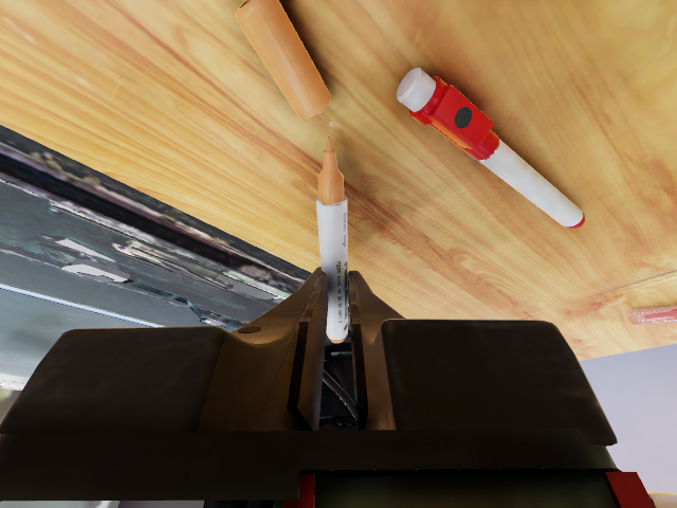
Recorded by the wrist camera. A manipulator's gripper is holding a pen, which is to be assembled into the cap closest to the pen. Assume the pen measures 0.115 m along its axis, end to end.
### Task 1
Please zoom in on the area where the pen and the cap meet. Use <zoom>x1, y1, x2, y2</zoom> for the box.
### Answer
<zoom>220, 60, 380, 220</zoom>
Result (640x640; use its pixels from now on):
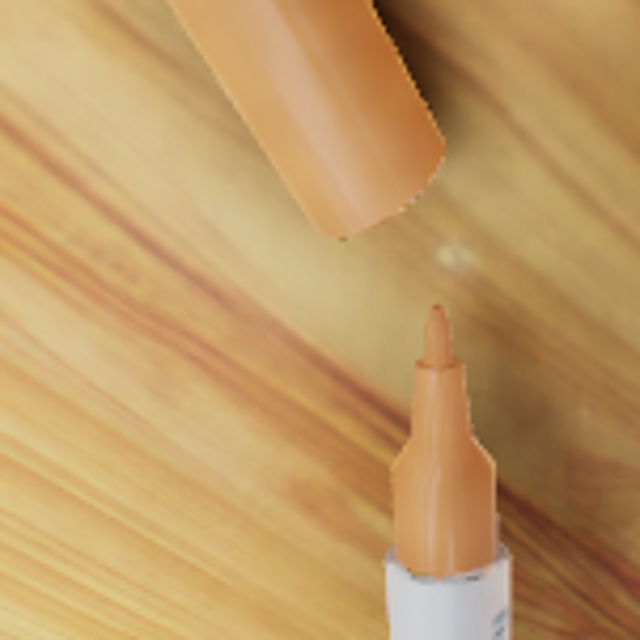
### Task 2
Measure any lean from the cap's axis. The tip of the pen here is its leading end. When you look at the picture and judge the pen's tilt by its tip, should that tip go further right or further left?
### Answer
The tip should go further left.
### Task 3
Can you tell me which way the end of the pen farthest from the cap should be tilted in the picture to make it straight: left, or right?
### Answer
Right
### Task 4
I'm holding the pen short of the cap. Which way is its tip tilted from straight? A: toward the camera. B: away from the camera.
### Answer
B
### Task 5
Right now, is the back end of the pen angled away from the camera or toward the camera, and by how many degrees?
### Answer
Toward the camera, 9 degrees
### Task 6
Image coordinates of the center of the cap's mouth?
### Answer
(381, 190)
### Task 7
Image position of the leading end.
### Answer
(436, 306)
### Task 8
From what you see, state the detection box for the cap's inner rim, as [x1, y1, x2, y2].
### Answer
[327, 145, 438, 235]
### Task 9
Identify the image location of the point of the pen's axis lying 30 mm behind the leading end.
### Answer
(448, 604)
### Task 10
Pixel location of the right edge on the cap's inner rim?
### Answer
(437, 150)
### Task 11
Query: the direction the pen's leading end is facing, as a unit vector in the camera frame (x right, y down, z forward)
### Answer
[-0.02, -0.79, -0.61]
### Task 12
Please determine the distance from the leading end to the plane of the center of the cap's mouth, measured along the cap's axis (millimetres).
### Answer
10.8 mm
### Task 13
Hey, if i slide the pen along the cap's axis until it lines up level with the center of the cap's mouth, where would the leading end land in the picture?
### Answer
(371, 199)
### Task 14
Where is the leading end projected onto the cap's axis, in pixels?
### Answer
(445, 297)
